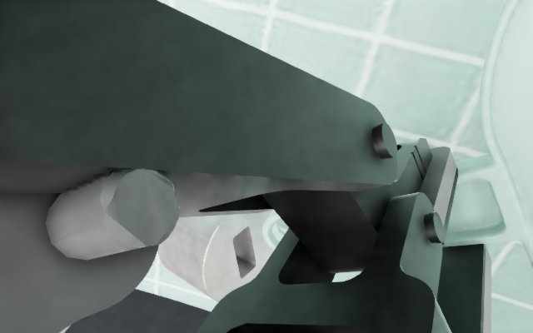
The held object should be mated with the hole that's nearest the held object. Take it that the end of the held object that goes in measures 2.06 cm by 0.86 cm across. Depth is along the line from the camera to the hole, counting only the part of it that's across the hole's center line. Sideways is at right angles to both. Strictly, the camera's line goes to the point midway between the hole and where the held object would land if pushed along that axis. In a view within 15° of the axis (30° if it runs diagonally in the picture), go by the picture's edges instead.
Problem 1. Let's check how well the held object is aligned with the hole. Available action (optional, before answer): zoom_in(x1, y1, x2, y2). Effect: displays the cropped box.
zoom_in(170, 140, 350, 320)
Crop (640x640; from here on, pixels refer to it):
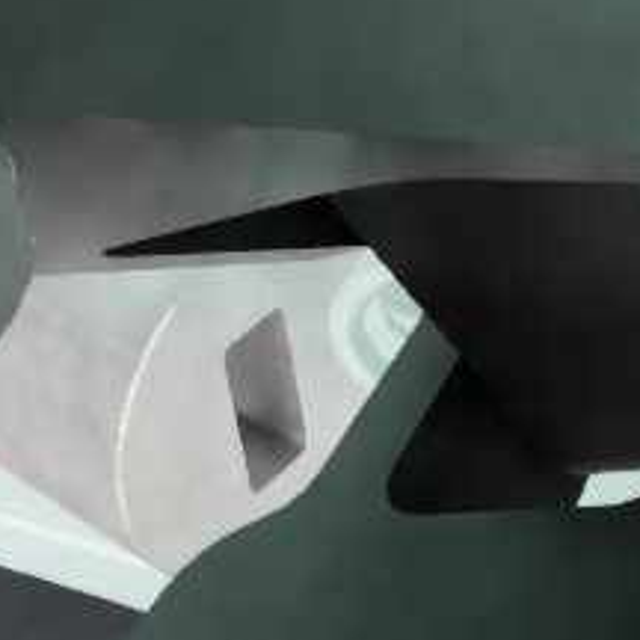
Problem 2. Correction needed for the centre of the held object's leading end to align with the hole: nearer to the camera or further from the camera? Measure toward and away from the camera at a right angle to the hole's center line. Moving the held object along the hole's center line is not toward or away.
Further
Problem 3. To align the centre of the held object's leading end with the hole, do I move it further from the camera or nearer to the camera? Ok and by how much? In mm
Further, 7.0 mm
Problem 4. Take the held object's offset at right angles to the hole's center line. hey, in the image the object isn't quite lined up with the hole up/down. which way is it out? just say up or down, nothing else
up
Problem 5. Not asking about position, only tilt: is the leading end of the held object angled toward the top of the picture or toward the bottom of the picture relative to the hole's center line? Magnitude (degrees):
Down, 23.5 degrees
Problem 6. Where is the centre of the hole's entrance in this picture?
(267, 401)
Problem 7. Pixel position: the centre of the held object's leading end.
(350, 335)
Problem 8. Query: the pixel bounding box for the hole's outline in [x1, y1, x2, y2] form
[220, 303, 308, 498]
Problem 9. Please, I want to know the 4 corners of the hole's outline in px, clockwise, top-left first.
(220, 349), (282, 303), (308, 448), (252, 498)
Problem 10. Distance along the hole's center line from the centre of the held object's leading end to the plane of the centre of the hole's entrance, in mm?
12.1 mm
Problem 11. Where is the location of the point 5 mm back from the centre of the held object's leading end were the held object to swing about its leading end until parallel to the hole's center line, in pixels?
(385, 350)
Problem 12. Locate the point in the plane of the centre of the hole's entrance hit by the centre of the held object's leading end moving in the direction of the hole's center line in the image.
(271, 302)
